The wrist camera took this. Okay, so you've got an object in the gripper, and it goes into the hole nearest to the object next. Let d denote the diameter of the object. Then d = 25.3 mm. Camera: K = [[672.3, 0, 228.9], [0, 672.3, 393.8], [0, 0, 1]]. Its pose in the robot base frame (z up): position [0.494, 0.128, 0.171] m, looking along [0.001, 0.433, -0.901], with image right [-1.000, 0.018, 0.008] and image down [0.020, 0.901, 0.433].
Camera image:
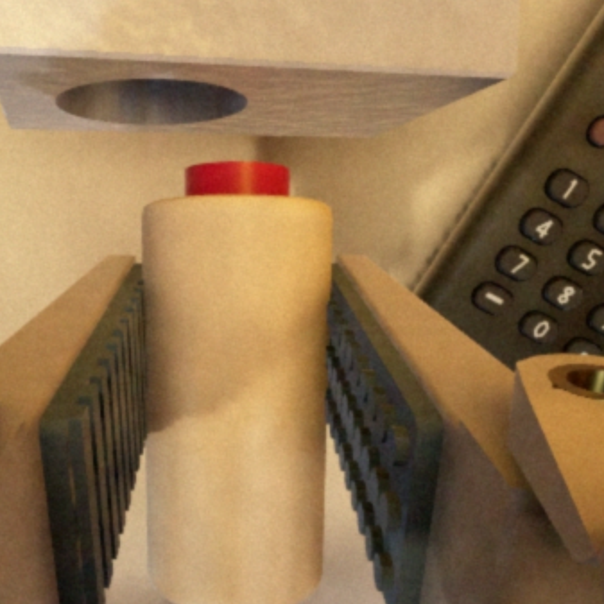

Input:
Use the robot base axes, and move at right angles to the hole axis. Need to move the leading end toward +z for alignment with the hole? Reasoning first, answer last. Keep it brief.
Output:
Move to the right ≈ -11.2 mm, along [-1.00, 0.01, -0.04]
Move away from the viewer ≈ 7.7 mm, along [0.04, 0.26, -0.96]
z: -11.2 × -0.04 + 7.7 × -0.96 = -6.9 mm
=> No
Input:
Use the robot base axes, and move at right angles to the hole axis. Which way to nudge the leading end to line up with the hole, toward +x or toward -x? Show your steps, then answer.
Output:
Move to the right ≈ -11.2 mm, along [-1.00, 0.01, -0.04]
Move away from the viewer ≈ 7.7 mm, along [0.04, 0.26, -0.96]
x: -11.2 × -1.0 + 7.7 × 0.04 = 11.5 mm
=> +x
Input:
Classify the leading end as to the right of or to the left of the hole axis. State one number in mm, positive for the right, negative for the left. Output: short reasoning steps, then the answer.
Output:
Leading end at [237, 170], hole at [152, 105]
Gap along the axis ≈ 10.0 mm
Pushed straight in, it lands at [235, 89]
Its miss has a component of 83.0 px to the right
Scale that way ≈ 7.44 px/mm
Offset = 83.0 / 7.44 = 11.2 mm
=> +11.2
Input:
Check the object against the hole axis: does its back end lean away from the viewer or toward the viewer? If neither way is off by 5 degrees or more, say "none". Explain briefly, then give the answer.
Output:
If it were straight, the object would be seen about 82° from end-on
It's seen about 81° from end-on
Its back end leans 82 - 81 = 1° toward the viewer, so its leading end points away from the viewer
=> none
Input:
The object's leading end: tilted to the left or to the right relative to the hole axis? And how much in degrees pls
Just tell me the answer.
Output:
1 degree right
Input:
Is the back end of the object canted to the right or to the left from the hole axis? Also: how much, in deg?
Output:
1 degree left
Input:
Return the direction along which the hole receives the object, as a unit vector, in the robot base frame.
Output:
[0.00, -0.97, -0.26]
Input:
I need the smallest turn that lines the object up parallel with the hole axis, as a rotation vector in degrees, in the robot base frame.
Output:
[-1, 0, 1]
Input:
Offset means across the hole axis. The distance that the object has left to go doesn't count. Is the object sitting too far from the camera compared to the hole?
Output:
No
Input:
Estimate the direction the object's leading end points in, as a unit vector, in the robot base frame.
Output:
[-0.02, -0.96, -0.28]
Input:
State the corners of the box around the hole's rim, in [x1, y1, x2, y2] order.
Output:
[54, 78, 248, 124]
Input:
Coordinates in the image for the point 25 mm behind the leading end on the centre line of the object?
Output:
[236, 359]
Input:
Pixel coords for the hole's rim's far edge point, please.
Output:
[158, 124]
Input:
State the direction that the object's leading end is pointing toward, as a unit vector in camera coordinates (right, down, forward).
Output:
[0.00, -0.99, -0.17]
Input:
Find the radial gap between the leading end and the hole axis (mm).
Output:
13.6
